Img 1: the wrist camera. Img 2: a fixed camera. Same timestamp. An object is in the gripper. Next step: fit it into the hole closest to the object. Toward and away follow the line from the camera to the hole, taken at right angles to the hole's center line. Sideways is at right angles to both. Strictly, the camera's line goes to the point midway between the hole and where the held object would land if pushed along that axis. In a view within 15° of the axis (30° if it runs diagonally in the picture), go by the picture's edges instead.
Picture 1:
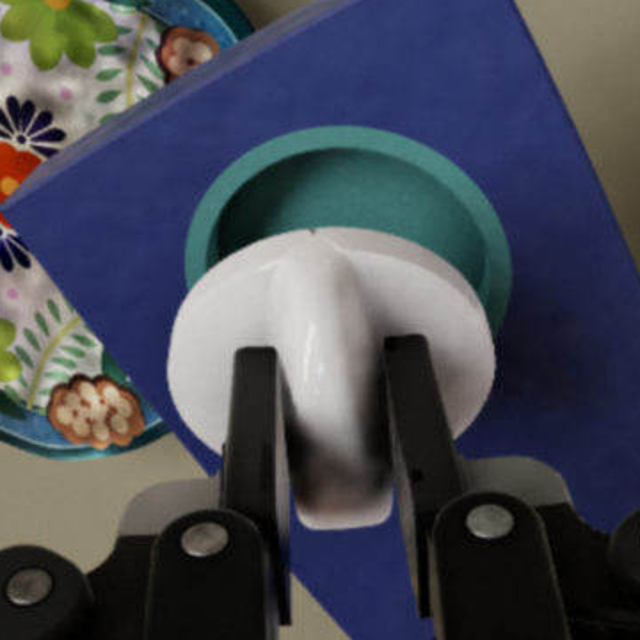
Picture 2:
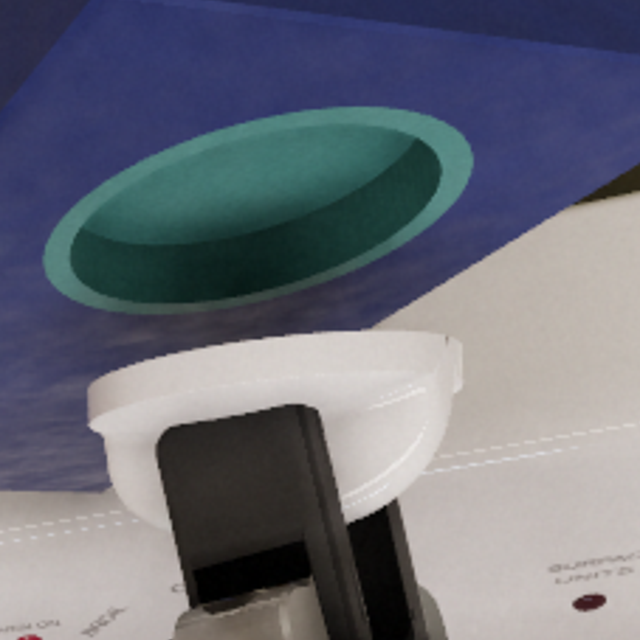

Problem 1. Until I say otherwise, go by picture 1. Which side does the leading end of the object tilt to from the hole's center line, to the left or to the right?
Left
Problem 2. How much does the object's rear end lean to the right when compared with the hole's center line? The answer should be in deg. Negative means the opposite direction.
+8
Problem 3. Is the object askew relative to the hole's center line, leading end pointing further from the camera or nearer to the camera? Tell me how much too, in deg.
Nearer, 8°
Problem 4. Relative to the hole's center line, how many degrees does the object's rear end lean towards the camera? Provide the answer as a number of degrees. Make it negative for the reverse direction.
-8
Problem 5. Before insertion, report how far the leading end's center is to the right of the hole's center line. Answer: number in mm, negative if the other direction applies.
-1
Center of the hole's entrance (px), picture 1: (346, 281)
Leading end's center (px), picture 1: (330, 358)
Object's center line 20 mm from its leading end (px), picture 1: (335, 455)
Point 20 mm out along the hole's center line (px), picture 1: (336, 343)
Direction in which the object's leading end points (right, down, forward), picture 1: [-0.03, -0.66, 0.75]
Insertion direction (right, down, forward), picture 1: [0.10, -0.54, 0.84]
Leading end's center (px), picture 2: (265, 372)
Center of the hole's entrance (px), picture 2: (247, 224)
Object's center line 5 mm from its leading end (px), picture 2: (267, 406)
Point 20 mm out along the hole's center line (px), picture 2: (265, 349)
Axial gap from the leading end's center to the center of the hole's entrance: 24 mm
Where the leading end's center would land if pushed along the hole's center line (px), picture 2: (244, 224)
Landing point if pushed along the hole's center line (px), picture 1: (343, 283)
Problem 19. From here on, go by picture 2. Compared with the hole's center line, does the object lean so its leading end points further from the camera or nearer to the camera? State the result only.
Nearer
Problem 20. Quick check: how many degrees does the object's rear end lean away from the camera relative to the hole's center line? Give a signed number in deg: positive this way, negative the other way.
+10
